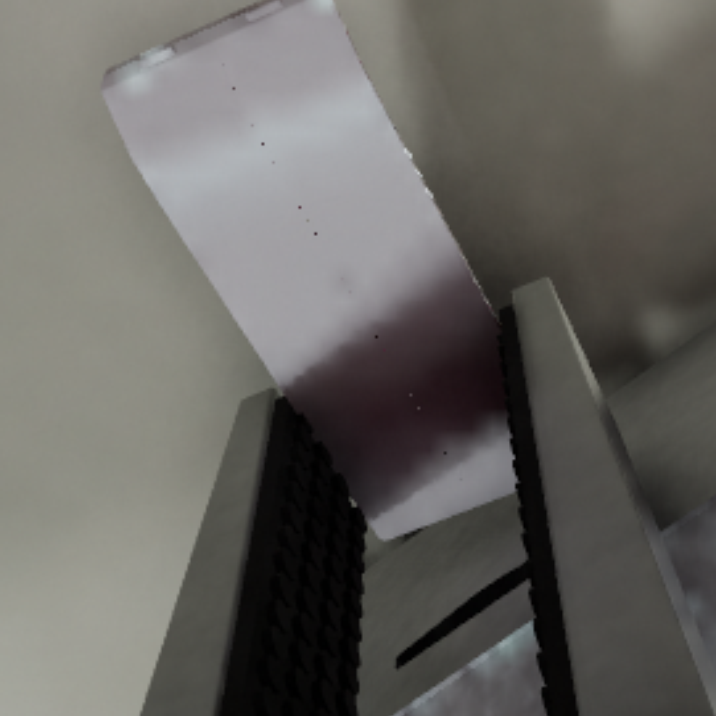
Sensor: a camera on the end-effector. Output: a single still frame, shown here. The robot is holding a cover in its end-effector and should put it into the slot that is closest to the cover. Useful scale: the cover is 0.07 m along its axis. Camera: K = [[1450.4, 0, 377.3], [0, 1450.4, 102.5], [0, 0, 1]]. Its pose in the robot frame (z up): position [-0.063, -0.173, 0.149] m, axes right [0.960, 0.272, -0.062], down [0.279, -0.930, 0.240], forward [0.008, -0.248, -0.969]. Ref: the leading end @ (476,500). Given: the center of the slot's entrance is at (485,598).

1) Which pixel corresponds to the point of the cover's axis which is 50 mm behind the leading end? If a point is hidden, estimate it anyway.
(296,186)
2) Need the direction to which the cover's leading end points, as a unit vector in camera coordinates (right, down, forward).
[0.41, 0.79, 0.46]
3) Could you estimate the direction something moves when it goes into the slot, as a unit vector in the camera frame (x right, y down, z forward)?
[0.64, 0.76, 0.15]
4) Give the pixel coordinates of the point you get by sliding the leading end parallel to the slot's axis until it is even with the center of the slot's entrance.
(498,524)
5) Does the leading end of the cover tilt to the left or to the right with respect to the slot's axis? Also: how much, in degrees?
Left, 8°
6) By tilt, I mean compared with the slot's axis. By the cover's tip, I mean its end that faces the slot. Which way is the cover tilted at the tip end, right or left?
Left
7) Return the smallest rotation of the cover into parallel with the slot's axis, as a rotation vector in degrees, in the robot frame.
[-9, -14, 15]
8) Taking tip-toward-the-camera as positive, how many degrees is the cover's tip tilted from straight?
-21 degrees
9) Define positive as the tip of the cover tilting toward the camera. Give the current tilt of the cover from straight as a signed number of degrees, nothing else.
-21
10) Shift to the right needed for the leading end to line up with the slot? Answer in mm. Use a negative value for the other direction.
-6.8
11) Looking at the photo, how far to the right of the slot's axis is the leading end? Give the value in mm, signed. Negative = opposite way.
6.8
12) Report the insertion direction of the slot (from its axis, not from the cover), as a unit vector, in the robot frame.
[0.82, -0.57, 0.00]
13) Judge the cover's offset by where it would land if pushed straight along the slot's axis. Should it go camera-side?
Yes.
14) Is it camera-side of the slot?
No.
